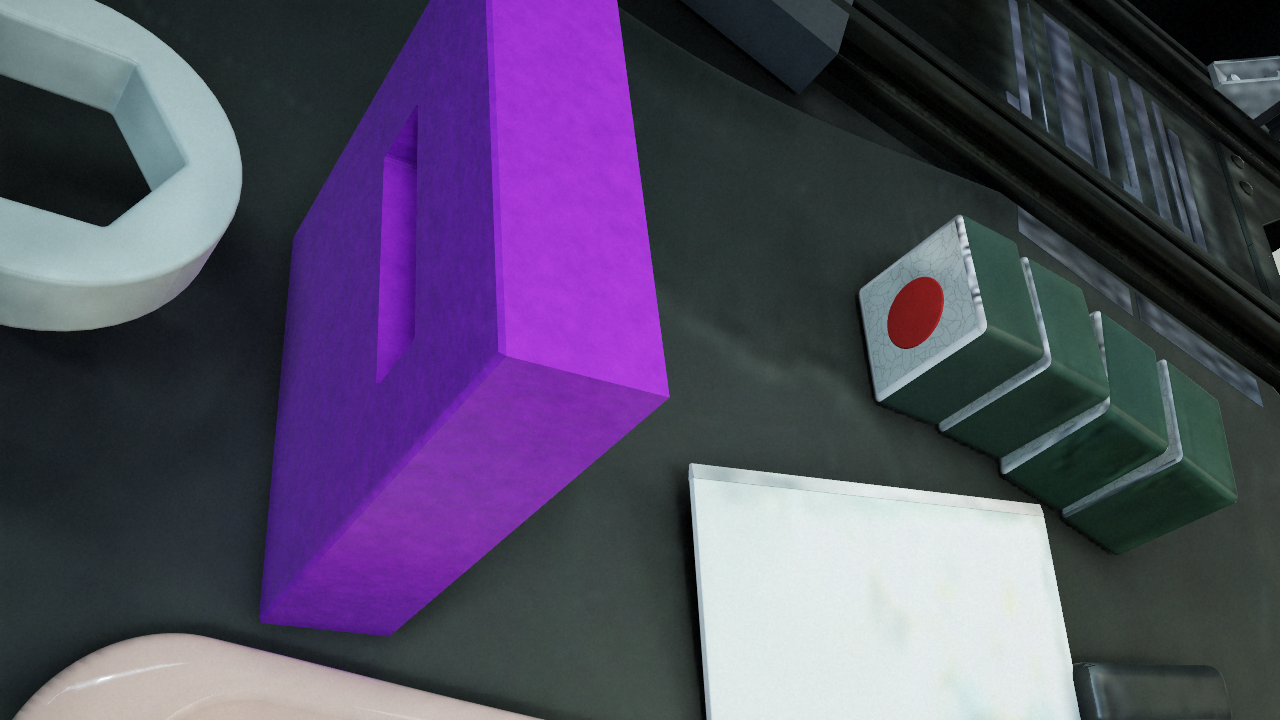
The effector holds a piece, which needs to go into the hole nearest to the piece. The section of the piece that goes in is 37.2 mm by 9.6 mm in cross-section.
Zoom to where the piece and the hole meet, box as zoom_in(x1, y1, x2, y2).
zoom_in(0, 0, 680, 680)
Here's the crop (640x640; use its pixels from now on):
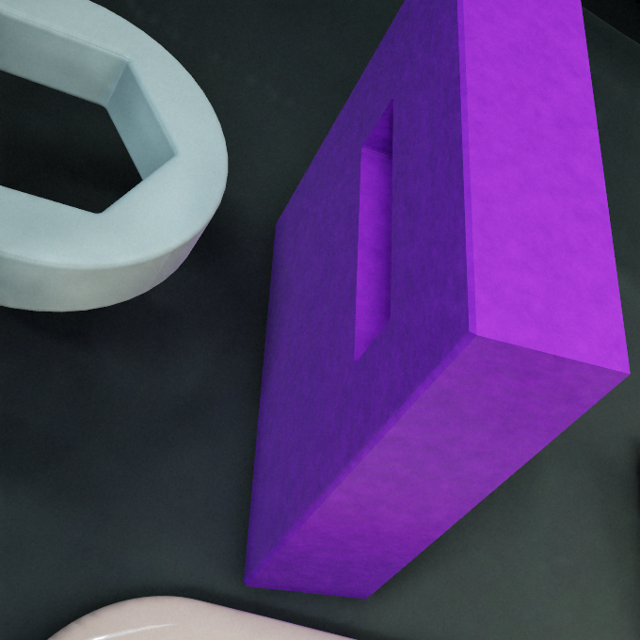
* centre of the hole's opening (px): (374,224)
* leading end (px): (214,198)
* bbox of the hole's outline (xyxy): [353, 96, 393, 365]
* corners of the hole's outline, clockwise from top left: (393,96), (390,318), (353,365), (361,148)
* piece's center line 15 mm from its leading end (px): (79,153)
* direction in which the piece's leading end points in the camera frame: [0.80, 0.26, 0.55]
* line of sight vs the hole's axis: 73 deg
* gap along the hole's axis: 23.7 mm
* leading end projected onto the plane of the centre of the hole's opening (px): (400,251)

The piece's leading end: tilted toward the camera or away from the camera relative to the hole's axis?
away

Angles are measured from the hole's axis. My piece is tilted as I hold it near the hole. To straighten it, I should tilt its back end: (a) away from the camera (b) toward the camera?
a

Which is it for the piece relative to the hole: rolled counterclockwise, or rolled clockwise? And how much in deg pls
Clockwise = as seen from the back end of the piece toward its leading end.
1 deg counterclockwise

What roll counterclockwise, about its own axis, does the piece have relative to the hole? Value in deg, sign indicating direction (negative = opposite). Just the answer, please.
1

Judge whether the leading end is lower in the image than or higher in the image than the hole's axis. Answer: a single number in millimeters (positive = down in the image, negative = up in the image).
2.5

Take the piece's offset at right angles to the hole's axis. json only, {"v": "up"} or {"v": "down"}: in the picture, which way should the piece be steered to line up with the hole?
{"v": "up"}

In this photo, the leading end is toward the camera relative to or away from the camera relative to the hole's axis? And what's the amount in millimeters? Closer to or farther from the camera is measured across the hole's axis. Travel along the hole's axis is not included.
14.1 mm toward

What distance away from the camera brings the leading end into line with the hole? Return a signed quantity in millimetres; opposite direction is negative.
14.1
